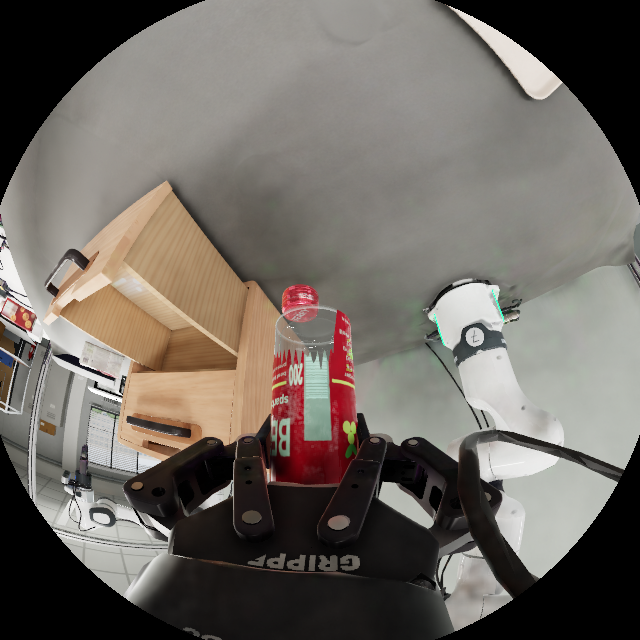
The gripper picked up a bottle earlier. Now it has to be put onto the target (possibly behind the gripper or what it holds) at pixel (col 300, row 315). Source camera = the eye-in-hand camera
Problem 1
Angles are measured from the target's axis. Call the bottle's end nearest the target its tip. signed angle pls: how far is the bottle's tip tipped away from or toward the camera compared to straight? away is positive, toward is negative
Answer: +3°

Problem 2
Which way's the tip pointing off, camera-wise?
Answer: Away from the camera.

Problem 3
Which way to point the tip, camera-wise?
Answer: Toward the camera.

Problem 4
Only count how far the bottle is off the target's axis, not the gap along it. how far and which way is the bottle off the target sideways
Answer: 9.4 mm right

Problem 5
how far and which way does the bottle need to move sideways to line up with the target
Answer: 9.4 mm left
